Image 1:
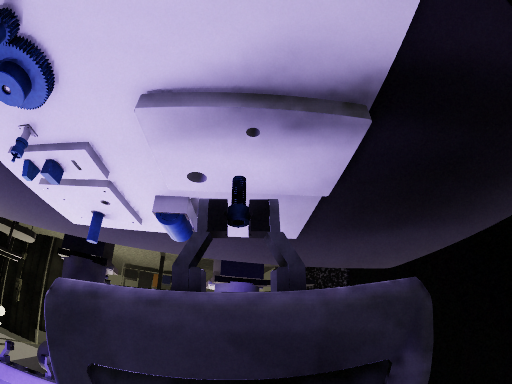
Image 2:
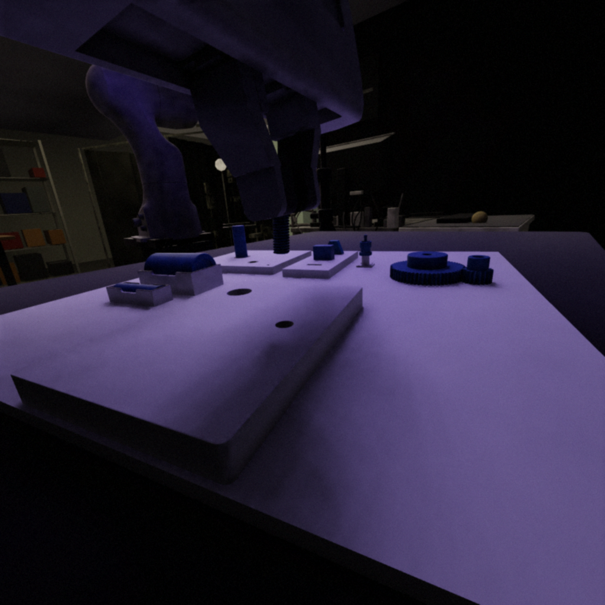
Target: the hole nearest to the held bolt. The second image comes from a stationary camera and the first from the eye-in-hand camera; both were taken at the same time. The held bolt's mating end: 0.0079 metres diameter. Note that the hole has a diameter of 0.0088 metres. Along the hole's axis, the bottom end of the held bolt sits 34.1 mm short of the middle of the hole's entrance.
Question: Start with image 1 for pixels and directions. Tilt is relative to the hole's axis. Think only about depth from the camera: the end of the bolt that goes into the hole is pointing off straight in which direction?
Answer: Away from the camera

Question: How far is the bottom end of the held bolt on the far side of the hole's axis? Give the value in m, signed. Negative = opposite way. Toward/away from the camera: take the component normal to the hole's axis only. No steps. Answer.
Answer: 0.002

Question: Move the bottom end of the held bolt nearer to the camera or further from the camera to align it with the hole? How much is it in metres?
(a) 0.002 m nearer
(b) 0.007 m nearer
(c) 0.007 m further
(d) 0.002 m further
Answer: a
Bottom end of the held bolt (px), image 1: (239,179)
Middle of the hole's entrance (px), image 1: (253,132)
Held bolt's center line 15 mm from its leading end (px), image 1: (238,201)
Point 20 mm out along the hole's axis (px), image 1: (252,157)
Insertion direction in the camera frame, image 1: [0.02, -0.88, 0.48]
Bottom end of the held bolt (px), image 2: (281,252)
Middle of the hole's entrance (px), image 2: (284,324)
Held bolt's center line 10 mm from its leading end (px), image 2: (281,231)
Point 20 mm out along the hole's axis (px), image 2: (280,284)
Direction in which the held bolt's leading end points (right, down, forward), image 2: [-0.01, 0.93, 0.37]
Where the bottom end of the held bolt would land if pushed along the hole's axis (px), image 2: (287,318)
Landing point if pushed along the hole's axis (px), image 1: (242,134)
